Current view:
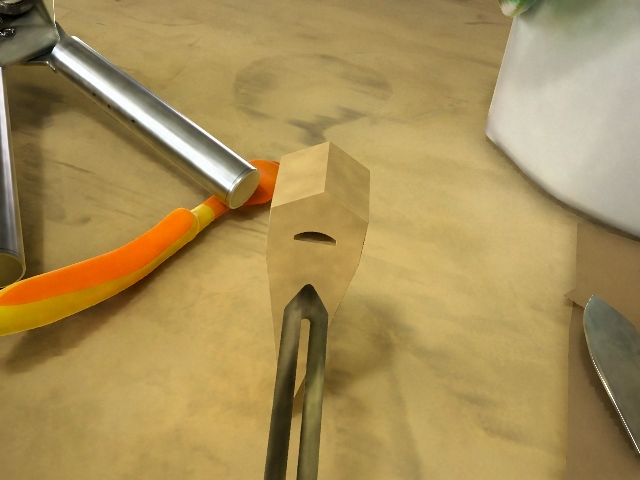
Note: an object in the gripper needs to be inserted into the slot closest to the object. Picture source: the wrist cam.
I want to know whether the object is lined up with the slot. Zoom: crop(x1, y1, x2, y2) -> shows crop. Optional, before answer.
crop(190, 180, 430, 420)
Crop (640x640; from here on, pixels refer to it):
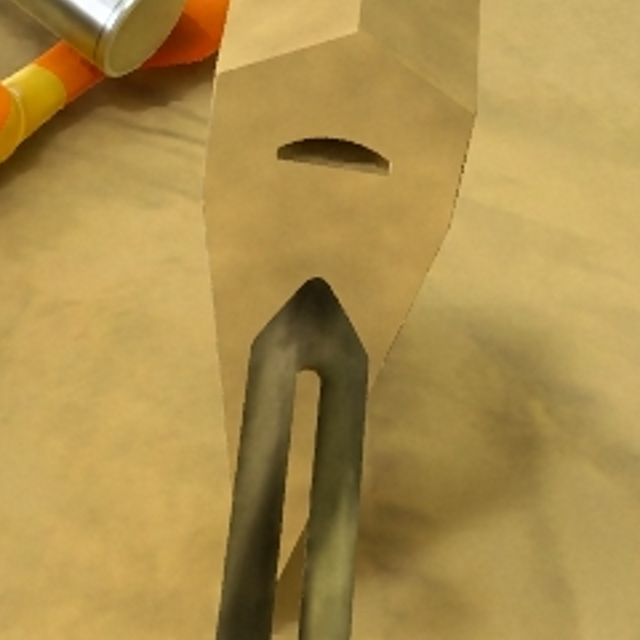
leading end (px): (318, 279)
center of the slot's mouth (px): (335, 153)
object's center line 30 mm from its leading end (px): (281, 602)
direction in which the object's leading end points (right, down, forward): [0.08, -0.75, 0.65]
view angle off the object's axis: 53 degrees
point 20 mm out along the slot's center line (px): (318, 297)
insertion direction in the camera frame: [0.06, -0.60, 0.80]

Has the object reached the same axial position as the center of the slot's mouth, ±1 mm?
no
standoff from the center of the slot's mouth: 17.5 mm
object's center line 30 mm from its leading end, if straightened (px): (286, 550)
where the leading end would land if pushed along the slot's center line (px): (332, 155)

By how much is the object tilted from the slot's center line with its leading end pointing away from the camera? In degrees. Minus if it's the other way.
-12

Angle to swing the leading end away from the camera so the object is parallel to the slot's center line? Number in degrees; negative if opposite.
12

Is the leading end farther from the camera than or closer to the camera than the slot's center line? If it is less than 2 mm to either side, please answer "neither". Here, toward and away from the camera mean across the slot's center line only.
neither
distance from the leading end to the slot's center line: 0.4 mm
